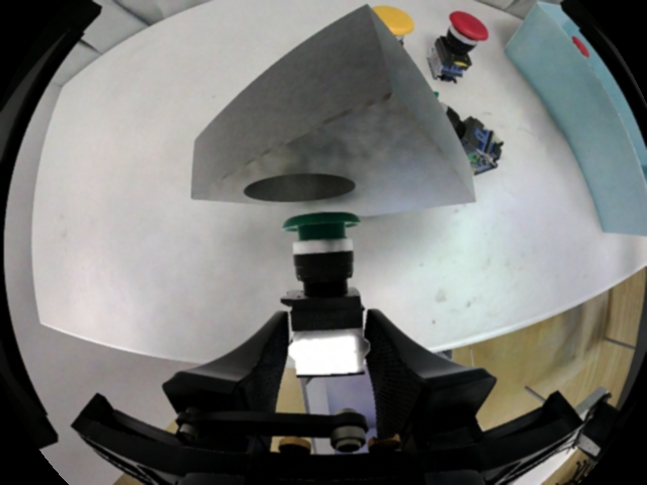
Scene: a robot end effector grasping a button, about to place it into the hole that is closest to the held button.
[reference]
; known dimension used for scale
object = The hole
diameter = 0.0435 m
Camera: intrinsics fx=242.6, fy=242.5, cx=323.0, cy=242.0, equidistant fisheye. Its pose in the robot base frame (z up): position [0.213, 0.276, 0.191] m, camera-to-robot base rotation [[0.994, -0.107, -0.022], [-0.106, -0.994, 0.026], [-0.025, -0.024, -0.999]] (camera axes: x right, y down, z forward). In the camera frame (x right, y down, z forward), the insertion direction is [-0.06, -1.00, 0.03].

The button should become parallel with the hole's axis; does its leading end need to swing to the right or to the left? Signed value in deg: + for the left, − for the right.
0
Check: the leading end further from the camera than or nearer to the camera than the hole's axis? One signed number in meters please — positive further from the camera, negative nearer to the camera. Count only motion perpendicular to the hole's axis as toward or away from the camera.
0.0253
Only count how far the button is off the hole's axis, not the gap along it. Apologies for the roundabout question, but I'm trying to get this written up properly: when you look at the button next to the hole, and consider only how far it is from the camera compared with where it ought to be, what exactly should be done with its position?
Move it closer to the camera
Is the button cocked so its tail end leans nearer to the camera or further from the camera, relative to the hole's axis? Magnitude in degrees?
0 deg
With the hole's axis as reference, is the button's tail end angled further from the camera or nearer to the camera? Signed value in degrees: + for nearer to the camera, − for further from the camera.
0
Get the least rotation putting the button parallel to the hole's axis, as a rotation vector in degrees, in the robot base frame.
[0, 0, 0]
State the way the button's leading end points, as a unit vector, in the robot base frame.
[0.05, 1.00, -0.01]
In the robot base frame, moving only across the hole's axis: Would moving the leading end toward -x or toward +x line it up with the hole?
-x
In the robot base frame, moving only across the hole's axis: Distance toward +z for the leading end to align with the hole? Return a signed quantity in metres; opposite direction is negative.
0.0258
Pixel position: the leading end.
(321,215)
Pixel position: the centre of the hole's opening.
(299,190)
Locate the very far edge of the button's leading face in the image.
(320,220)
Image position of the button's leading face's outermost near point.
(322,209)
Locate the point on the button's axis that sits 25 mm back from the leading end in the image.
(324,266)
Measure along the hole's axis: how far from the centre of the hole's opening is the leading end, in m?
0.0069 m
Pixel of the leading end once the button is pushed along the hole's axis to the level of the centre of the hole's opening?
(320,201)
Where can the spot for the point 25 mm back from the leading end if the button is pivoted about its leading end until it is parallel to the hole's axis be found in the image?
(324,266)
